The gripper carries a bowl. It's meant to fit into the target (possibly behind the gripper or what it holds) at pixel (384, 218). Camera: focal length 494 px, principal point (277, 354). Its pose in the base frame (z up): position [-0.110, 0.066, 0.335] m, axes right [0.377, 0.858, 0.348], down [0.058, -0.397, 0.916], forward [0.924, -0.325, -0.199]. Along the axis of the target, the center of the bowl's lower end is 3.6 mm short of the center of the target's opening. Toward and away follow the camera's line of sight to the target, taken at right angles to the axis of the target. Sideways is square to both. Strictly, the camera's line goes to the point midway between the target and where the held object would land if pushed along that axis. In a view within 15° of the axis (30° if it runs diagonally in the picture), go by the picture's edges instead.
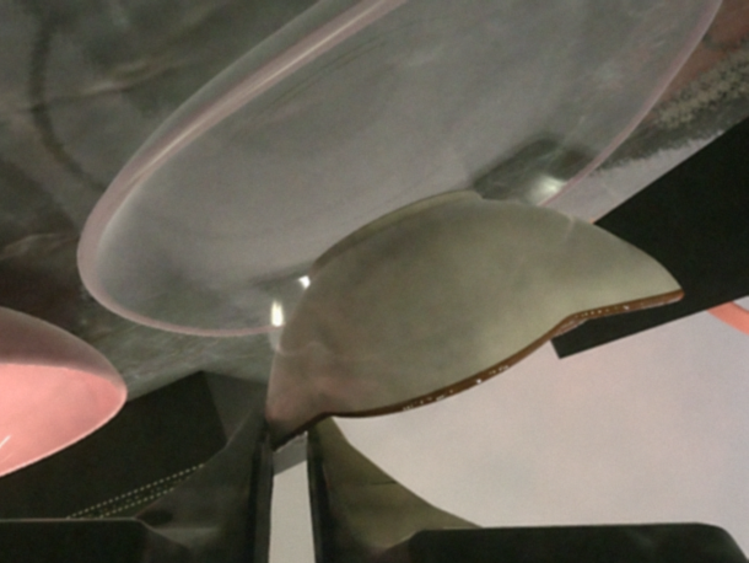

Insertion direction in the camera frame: [-0.35, -0.92, 0.20]
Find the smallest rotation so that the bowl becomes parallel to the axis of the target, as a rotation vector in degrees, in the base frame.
[0, -4, 0]
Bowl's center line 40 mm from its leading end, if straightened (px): (449, 372)
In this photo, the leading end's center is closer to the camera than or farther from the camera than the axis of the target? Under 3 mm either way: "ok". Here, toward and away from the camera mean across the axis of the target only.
Farther
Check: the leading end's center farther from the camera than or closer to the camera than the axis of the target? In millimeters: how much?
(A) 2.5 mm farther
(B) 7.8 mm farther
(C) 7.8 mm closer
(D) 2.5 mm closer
B
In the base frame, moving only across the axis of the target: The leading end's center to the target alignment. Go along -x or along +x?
-x
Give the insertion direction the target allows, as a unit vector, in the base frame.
[0.00, 0.00, -1.00]
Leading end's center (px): (390, 240)
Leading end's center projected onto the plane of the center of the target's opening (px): (384, 229)
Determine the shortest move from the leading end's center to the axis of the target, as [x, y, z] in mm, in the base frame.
[-7.7, 1.2, 0.0]
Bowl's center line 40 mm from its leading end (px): (449, 373)
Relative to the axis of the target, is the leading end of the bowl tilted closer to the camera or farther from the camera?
Closer
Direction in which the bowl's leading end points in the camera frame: [-0.37, -0.92, 0.13]
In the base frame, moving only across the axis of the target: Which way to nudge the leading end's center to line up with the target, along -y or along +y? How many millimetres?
+y, 1.2 mm
